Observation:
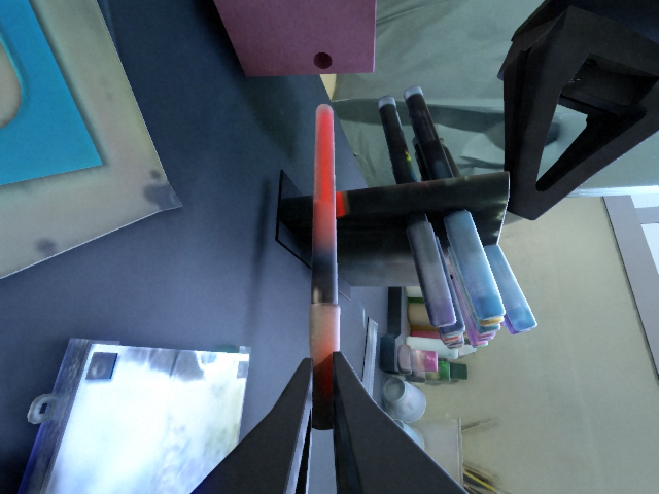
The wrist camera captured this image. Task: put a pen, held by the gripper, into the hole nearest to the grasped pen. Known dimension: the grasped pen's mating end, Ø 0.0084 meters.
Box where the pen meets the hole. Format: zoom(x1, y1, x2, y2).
zoom(250, 20, 420, 190)
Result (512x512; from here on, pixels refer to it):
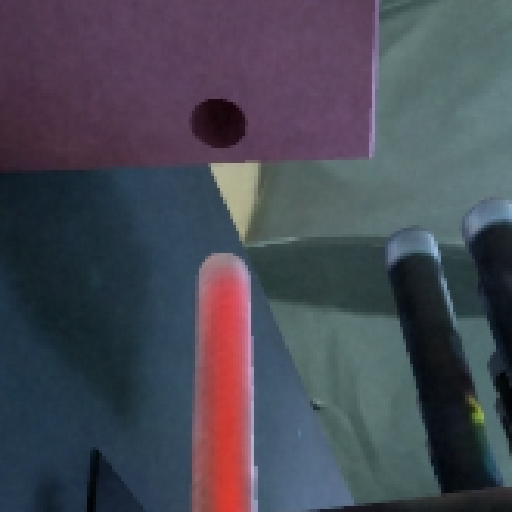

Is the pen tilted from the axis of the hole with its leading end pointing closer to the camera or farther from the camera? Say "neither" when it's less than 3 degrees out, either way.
neither

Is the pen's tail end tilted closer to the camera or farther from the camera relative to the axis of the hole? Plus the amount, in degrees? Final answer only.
1 degree closer

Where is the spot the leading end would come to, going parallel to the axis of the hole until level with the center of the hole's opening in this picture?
(237, 111)

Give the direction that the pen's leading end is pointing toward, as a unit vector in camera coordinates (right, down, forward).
[0.00, -0.95, 0.32]

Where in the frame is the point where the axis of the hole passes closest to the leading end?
(203, 276)

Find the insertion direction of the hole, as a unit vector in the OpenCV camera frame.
[0.07, -0.95, 0.31]

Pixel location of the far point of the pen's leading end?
(222, 284)

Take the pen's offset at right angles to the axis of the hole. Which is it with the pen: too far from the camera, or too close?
Too close to the camera, 3 mm.

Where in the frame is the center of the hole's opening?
(218, 123)

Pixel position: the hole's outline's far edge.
(216, 148)

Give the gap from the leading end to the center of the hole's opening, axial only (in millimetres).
31

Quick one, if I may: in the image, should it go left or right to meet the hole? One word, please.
left

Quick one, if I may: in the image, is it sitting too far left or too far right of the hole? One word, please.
right

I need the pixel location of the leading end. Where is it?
(223, 266)

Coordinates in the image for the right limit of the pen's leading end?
(248, 267)

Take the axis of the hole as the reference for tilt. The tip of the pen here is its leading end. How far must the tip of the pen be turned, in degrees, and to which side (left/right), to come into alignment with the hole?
4 degrees, right

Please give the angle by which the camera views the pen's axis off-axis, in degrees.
47
